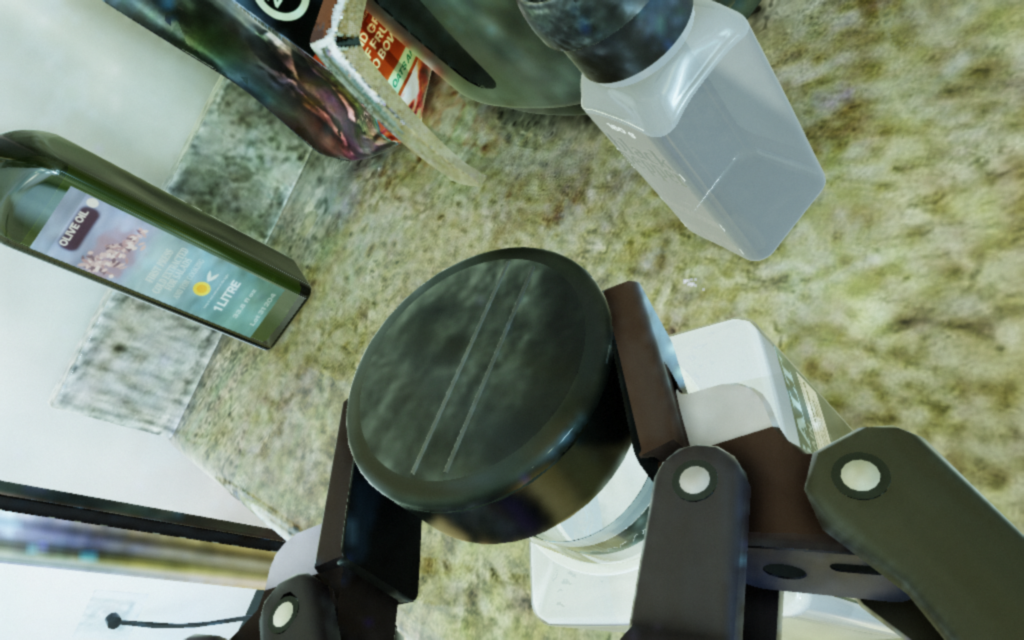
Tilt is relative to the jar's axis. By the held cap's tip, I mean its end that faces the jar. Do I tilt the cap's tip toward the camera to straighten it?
Yes.
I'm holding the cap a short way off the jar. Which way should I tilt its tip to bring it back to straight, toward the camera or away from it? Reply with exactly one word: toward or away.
toward
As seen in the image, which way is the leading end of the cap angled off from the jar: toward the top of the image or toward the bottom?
bottom
